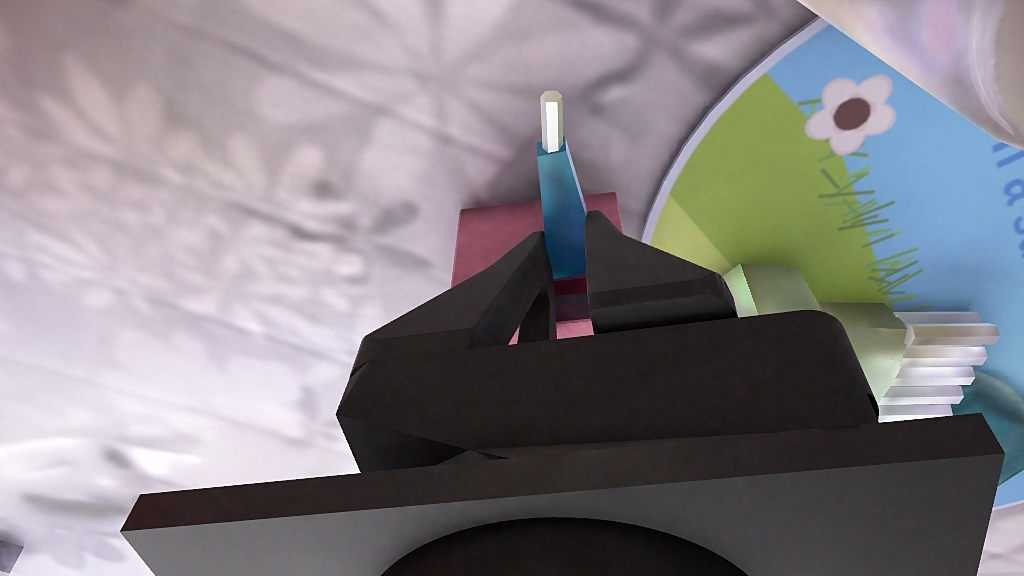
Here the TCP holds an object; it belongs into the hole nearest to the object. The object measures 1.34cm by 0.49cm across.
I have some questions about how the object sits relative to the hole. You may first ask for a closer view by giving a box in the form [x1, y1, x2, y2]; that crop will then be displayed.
[410, 70, 700, 360]
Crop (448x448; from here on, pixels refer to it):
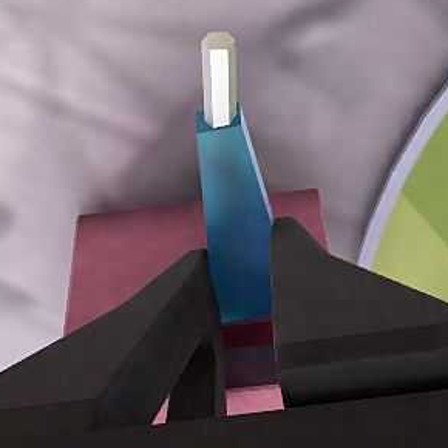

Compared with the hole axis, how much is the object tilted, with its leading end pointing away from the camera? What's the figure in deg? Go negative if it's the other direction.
9

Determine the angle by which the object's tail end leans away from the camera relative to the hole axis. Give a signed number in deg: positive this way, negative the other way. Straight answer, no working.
-9

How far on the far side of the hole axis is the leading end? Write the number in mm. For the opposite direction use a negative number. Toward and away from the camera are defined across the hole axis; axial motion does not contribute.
4

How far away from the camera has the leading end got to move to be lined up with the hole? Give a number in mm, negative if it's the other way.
-4

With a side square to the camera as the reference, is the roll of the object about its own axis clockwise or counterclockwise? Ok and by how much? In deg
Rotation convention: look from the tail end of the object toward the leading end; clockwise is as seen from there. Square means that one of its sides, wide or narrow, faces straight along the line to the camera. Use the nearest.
Clockwise, 5 deg

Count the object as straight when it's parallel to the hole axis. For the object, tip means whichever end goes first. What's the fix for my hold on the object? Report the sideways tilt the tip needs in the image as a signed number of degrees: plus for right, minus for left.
-2°

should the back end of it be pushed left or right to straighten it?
right

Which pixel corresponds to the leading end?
(255, 308)

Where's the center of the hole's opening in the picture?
(259, 333)

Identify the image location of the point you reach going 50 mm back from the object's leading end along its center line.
(210, 56)

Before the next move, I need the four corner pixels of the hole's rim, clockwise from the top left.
(215, 327), (303, 318), (305, 340), (215, 349)

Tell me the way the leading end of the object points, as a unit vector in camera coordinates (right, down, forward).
[0.18, 0.65, 0.74]

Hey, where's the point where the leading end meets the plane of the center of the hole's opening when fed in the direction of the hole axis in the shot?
(256, 319)

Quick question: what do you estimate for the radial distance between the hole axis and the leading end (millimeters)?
4 mm

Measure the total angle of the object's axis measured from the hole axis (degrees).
10 deg
